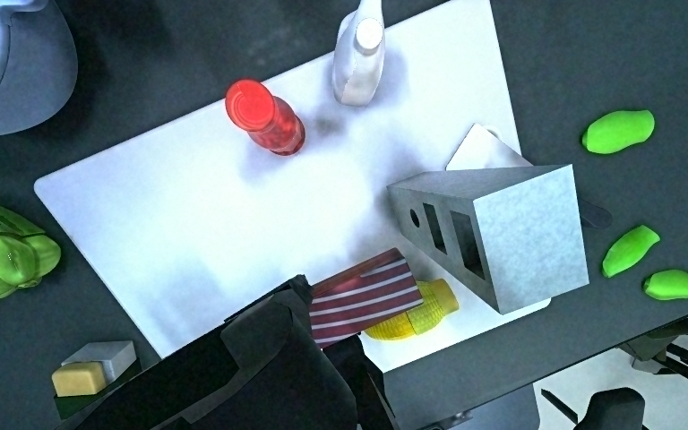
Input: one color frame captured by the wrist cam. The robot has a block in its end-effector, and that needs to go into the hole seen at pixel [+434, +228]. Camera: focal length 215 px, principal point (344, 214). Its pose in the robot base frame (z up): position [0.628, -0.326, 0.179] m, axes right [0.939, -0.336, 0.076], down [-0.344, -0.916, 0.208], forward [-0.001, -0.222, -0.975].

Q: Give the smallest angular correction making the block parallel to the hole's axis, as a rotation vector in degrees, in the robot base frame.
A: [0, 1, -6]
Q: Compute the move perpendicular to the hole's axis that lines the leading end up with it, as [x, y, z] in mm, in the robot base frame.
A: [0.0, 10.8, -13.1]
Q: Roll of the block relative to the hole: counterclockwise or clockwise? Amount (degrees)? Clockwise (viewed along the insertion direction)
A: clockwise, 1.4°
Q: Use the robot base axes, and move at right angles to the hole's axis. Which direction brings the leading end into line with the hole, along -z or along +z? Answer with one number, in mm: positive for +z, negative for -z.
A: -13.1
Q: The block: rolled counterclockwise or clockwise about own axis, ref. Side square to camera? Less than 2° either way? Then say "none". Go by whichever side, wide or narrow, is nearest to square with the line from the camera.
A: clockwise
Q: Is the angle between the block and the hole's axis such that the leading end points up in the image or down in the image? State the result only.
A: up
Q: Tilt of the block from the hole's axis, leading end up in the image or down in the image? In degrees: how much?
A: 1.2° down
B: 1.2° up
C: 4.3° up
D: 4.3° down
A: C
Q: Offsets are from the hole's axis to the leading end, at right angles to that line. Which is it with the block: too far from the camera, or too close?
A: Too close to the camera, 6.4 mm.
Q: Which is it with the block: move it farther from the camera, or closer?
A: Move it farther from the camera, 6.4 mm.
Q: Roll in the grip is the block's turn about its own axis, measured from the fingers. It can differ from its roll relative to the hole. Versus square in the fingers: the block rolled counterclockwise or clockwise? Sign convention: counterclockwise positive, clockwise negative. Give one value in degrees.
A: 0.1
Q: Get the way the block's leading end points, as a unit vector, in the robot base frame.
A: [0.99, 0.10, 0.03]
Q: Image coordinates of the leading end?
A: (410, 273)
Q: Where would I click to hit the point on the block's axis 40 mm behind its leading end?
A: (330, 310)
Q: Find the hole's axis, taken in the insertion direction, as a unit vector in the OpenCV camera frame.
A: [0.94, -0.34, 0.00]
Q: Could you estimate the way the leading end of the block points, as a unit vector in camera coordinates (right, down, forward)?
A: [0.90, -0.43, -0.05]
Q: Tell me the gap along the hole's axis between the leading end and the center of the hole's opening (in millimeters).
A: 21.1 mm
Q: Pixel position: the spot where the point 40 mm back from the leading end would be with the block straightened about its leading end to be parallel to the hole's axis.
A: (327, 304)
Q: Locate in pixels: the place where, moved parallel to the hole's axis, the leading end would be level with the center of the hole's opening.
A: (454, 257)
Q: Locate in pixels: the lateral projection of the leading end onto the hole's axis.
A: (394, 242)
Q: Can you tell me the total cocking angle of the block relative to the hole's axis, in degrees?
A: 5.9°
